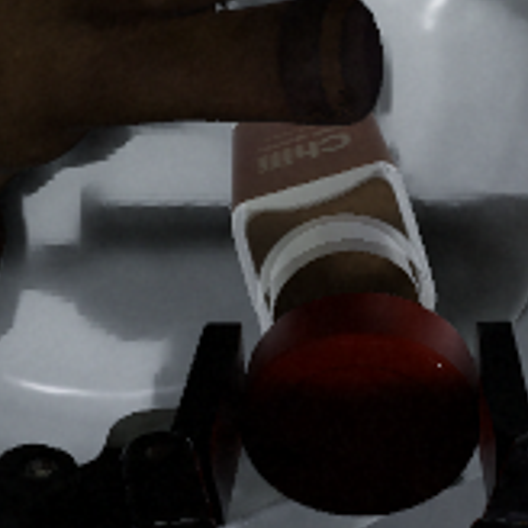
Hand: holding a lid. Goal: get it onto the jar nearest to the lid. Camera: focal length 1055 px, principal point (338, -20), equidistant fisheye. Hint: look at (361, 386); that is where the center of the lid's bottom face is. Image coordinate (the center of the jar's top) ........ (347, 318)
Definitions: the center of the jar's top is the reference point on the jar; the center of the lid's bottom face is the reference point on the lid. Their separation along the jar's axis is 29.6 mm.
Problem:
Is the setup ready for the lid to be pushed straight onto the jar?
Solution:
Not yet. Tilt the lid's rear end 8° right and 3° towards the camera, pivoting on its leading end. Then push it straight on.
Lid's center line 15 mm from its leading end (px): (359, 434)
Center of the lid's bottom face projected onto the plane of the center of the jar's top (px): (346, 317)
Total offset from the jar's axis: 0 mm
